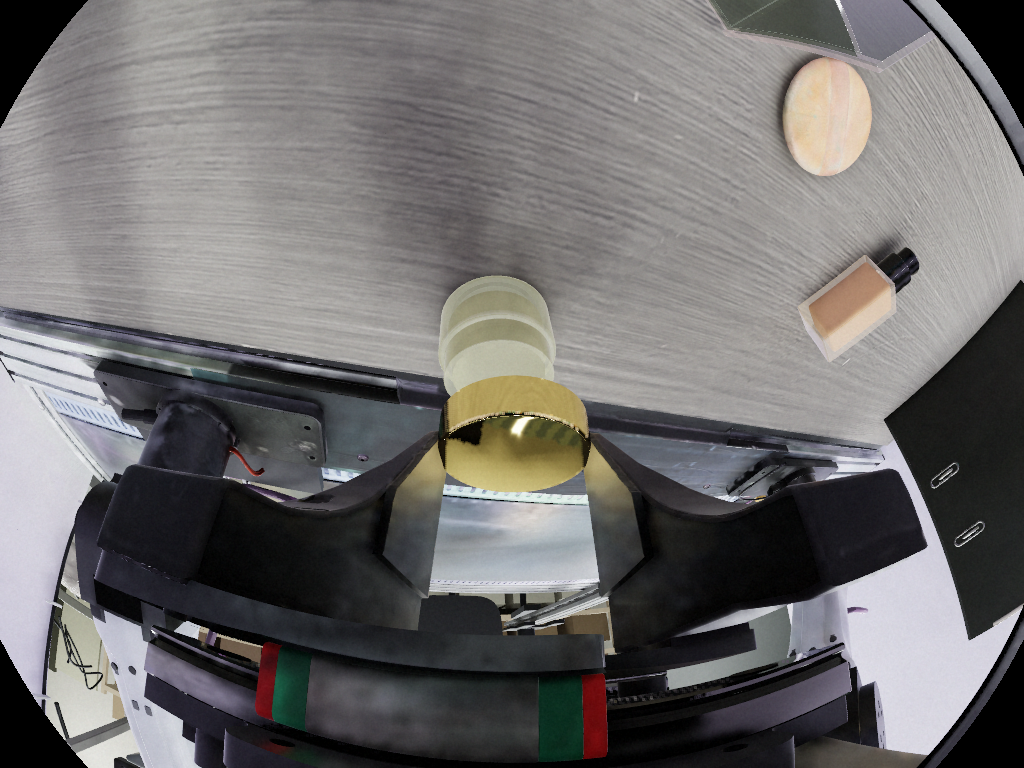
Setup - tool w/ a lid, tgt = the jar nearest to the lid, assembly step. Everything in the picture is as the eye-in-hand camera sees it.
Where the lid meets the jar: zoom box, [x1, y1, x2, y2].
[390, 240, 650, 500]
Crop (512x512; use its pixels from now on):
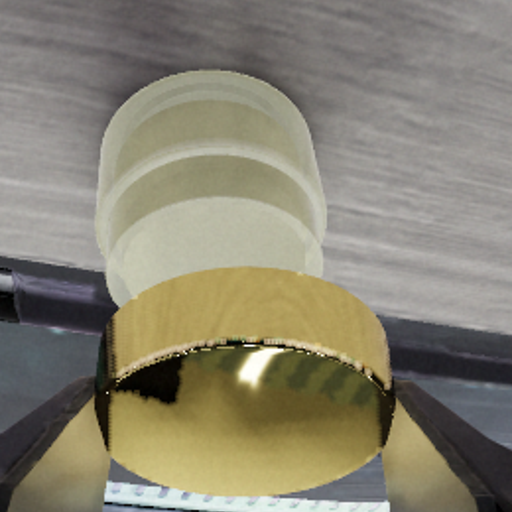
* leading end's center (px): [243, 363]
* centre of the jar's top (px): [215, 277]
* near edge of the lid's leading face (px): [237, 265]
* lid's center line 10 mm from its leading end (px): [244, 407]
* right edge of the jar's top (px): [324, 268]
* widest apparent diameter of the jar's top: 219 px
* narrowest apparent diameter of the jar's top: 145 px
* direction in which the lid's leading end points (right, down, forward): [-0.01, -0.75, 0.66]
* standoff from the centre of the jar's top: 27 mm
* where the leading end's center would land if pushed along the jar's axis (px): [233, 258]
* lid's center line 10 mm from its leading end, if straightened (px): [247, 407]
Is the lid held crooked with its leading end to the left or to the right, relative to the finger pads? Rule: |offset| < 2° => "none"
none
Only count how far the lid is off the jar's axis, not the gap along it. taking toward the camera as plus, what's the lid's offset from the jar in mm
+6 mm
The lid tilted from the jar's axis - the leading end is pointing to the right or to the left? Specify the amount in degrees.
right, 4°
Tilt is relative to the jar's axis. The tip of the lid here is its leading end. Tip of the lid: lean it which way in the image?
Left
